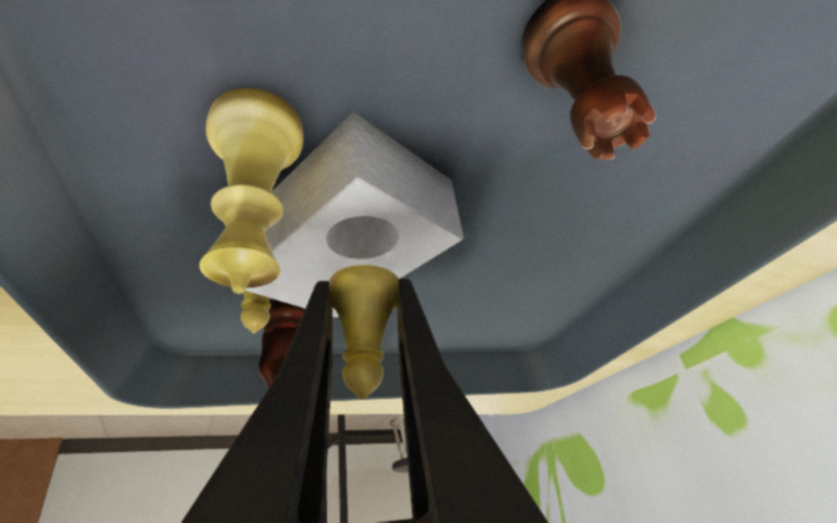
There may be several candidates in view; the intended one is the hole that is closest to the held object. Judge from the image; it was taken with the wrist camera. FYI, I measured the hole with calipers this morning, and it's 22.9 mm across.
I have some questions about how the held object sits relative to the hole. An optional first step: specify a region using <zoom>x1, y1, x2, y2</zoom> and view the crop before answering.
<zoom>200, 160, 520, 480</zoom>
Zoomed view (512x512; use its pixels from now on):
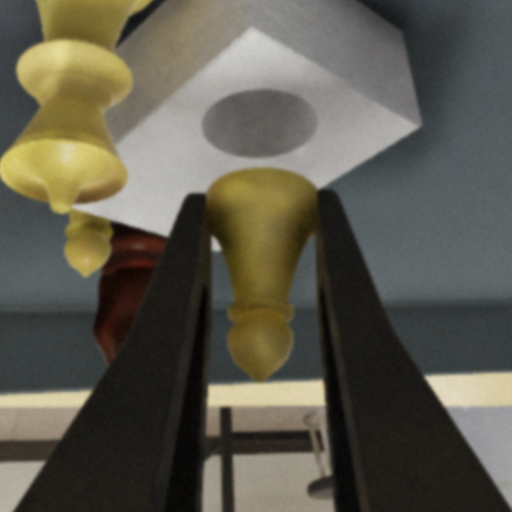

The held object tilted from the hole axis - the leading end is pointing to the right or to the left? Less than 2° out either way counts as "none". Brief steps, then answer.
Leading end at (263, 197)
30 mm back along its center line: (260, 355)
If it were straight, that would be at (273, 355)
The difference has a component of 13.2 px to the left
At about 6.21 px/mm, that's 13.2 / 6.21 = 2.1 mm
Its rear end leans asin(2.1 / 30) = 4° that way, so its leading end points to the right
Final answer: Right

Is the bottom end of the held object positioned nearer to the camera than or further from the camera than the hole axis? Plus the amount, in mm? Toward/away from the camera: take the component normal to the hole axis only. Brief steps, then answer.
Leading end at (263, 197), hole at (260, 125)
Gap along the axis ≈ 16.6 mm
Pushed straight in, it lands at (258, 125)
Its miss has a component of 0.5 px nearer to the camera
Scale that way ≈ 2.98 px/mm
Offset = 0.5 / 2.98 = 0.2 mm
Final answer: Nearer, 0.2 mm
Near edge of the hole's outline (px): (258, 89)
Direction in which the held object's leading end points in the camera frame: [-0.05, -0.83, 0.56]
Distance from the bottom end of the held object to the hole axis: 0.4 mm
